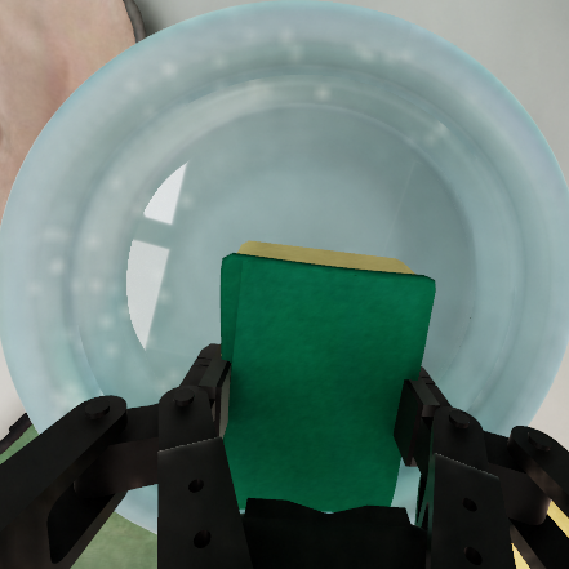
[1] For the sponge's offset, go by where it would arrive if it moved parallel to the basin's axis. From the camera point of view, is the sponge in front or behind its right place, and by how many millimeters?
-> Behind, 10 mm

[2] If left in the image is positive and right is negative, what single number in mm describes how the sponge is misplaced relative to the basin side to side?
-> +5 mm

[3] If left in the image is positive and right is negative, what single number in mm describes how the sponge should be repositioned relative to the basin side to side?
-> -5 mm

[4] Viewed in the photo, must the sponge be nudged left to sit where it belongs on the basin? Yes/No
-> No

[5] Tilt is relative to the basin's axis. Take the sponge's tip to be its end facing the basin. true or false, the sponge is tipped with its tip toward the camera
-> true

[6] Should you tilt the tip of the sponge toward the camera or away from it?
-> away

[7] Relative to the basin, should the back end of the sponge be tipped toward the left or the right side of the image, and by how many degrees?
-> Toward the right side, 6.6 degrees

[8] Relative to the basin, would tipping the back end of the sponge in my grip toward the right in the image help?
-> Yes

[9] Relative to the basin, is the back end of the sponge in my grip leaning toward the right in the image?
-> No
